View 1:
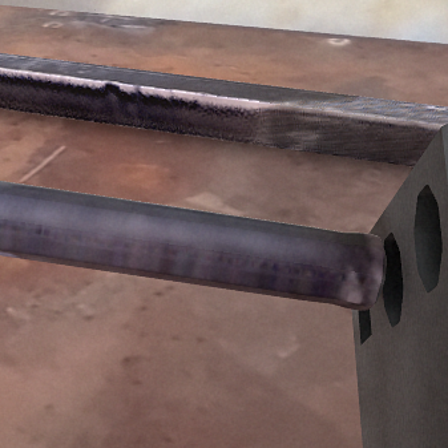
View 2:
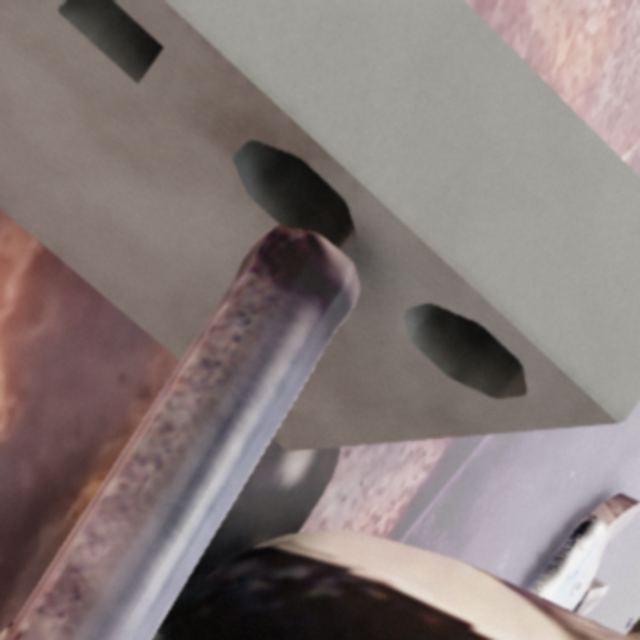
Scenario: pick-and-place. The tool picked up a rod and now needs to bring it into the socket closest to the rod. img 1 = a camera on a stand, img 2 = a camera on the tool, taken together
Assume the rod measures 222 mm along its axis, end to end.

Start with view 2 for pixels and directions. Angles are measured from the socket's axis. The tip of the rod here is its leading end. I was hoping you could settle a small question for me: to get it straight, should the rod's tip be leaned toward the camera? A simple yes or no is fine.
Yes
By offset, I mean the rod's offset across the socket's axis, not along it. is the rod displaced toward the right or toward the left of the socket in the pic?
toward the right
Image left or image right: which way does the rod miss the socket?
Image right
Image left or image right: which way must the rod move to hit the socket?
Image left
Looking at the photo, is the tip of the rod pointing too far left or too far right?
It's pointing too far left.
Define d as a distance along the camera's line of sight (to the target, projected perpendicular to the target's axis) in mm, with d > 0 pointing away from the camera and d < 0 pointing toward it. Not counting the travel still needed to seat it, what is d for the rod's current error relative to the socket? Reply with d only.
1.3
